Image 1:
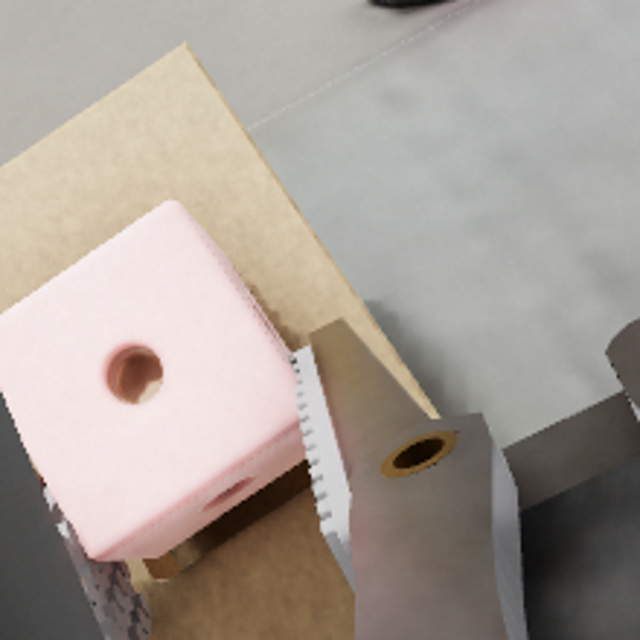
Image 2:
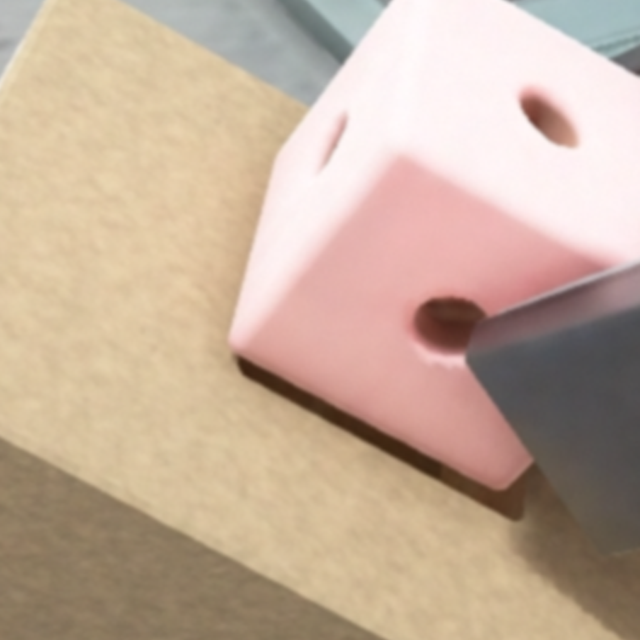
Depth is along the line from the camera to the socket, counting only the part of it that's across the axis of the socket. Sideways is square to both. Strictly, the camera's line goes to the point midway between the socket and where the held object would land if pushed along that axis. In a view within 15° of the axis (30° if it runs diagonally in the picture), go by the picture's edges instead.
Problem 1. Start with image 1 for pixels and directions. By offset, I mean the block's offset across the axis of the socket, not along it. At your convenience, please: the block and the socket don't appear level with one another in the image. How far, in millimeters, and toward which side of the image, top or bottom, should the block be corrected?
Toward the bottom, 2.5 mm
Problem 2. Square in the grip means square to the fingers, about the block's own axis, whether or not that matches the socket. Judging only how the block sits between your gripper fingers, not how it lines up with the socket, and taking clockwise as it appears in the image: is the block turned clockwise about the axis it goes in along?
No
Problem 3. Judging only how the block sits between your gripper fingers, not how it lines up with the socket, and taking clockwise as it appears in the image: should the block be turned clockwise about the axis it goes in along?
Yes
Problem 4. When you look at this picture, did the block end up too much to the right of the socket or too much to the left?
left
